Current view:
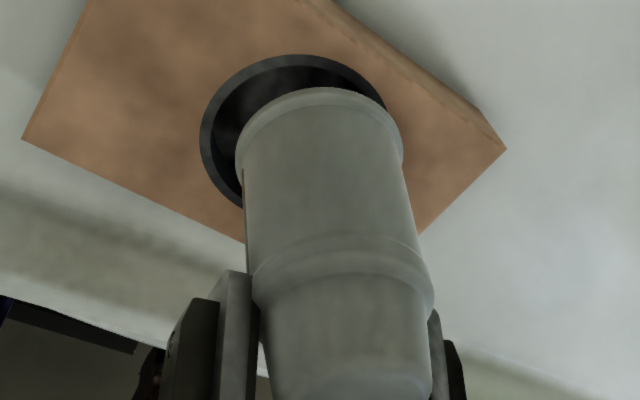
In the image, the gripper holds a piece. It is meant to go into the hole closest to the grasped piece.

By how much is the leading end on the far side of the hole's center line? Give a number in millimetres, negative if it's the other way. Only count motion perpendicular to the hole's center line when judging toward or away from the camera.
-0.5
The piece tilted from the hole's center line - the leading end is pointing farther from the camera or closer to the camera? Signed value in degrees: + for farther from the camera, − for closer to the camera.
-8
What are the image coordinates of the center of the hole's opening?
[297, 146]
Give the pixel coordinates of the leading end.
[319, 156]
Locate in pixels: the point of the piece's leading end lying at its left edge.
[236, 167]
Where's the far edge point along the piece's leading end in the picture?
[326, 214]
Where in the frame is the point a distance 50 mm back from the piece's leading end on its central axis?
[341, 310]
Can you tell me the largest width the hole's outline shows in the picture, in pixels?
171 px
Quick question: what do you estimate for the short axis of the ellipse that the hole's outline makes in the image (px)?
148 px
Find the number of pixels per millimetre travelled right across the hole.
3.5
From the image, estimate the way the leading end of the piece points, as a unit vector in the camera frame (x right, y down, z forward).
[-0.09, -0.69, 0.72]
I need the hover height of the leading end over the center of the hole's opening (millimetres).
7.8 mm
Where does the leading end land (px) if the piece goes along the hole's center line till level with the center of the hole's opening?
[316, 142]
